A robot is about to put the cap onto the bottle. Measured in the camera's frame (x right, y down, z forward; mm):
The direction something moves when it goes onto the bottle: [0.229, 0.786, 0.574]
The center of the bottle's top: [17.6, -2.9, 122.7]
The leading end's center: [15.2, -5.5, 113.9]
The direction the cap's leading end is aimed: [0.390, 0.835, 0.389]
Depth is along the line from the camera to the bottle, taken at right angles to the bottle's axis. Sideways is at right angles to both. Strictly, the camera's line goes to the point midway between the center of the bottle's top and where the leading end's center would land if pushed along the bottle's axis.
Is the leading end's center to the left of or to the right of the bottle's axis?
left
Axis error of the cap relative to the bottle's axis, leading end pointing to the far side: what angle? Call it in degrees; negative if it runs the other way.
-10
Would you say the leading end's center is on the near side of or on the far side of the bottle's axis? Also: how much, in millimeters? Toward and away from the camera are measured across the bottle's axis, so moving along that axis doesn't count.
near side, 5.6 mm
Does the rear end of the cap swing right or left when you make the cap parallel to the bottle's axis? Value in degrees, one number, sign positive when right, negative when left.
10
